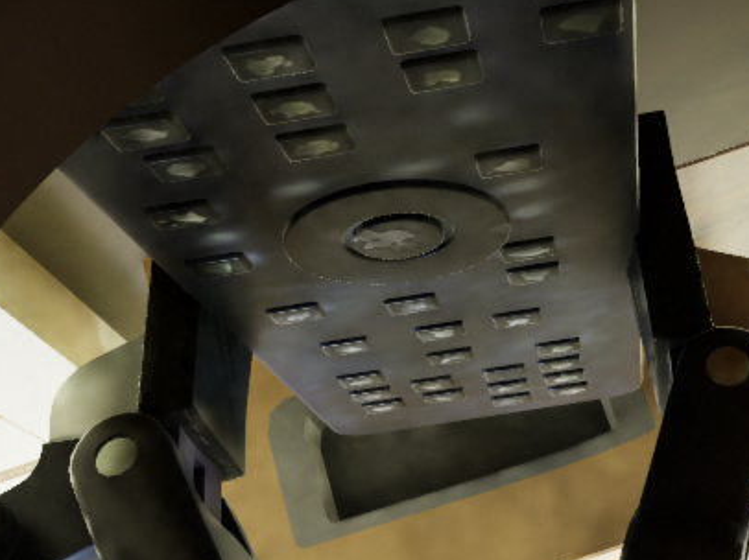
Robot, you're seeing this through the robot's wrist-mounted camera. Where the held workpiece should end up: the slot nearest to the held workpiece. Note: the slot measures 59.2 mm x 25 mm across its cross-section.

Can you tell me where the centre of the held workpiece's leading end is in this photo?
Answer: (484, 363)
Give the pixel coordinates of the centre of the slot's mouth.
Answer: (457, 420)
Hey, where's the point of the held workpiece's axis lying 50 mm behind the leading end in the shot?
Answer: (439, 263)
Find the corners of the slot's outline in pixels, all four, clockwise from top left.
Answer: (298, 409), (578, 318), (620, 431), (329, 528)
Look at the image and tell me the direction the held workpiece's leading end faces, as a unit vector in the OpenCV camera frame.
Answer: [0.09, 0.35, 0.93]
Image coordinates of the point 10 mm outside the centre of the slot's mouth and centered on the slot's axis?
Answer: (452, 406)
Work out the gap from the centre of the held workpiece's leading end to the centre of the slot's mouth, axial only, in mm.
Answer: 10.0 mm
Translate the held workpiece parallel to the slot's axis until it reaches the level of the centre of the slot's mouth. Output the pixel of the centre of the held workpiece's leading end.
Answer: (488, 378)
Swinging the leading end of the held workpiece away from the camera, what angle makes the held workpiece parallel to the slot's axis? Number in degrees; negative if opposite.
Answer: +1
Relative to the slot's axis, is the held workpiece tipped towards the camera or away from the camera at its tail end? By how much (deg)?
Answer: Away, 1°
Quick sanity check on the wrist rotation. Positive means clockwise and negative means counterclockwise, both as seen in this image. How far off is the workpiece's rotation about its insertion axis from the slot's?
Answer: 11°
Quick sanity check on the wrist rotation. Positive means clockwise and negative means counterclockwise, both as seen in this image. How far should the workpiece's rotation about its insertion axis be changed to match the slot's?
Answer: -11°
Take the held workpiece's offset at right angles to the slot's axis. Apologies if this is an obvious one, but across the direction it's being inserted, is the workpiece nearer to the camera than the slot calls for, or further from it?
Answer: further
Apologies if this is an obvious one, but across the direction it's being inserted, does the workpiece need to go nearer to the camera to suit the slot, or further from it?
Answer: nearer
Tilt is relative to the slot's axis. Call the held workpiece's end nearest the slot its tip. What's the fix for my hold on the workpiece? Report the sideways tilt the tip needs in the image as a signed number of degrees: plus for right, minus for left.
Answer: -3°
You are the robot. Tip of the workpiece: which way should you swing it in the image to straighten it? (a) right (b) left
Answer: b
